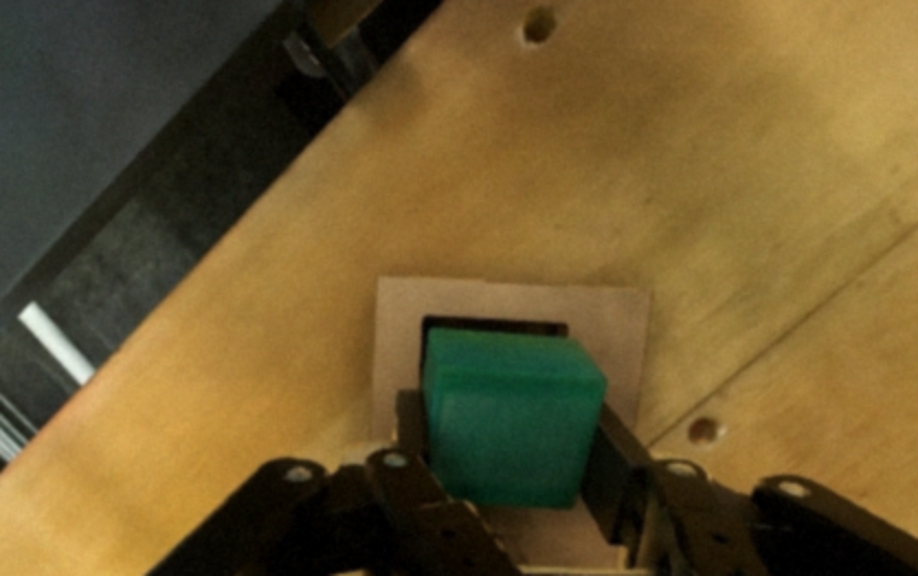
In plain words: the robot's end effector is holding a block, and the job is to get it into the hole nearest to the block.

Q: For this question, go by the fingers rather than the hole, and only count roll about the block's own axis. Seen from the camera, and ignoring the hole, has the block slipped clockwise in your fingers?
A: Yes

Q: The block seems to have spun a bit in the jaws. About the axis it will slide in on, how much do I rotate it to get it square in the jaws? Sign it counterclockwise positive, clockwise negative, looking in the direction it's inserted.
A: 2°

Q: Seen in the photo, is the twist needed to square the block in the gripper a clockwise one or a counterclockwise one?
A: It's a counterclockwise twist.

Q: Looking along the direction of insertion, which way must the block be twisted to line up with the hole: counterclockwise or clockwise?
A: counterclockwise

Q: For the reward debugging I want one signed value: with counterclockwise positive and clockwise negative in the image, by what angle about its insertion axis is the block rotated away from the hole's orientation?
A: -2°

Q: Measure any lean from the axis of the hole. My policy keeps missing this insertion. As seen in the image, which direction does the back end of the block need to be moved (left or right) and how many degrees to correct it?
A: Left, 5 degrees

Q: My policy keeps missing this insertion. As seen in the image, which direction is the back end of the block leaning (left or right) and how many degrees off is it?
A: Right, 5 degrees

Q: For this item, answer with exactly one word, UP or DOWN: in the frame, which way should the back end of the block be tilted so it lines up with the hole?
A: UP

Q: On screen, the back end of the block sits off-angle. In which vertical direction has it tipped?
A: Down

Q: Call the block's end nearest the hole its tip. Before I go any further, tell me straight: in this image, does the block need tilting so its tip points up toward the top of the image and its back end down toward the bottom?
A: No
